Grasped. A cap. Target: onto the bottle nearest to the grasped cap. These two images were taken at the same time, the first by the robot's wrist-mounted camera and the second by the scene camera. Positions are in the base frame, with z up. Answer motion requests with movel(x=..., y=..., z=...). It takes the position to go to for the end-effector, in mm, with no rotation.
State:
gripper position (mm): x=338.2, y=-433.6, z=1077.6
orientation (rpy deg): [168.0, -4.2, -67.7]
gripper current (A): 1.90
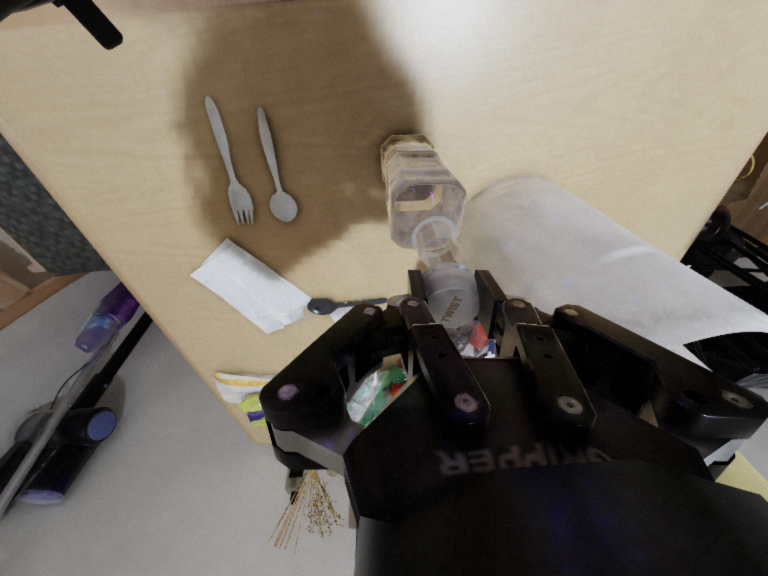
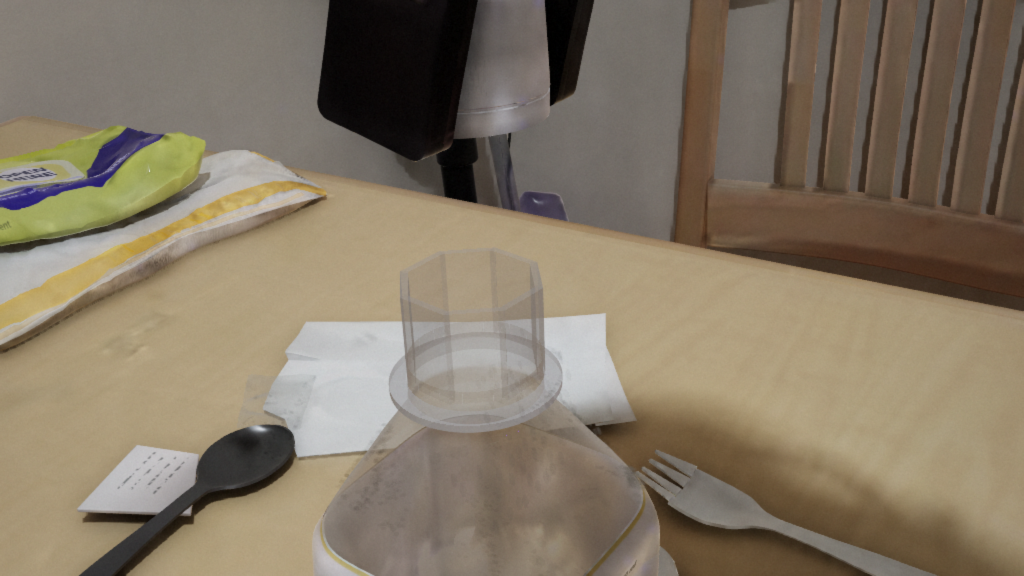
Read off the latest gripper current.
1.90 A
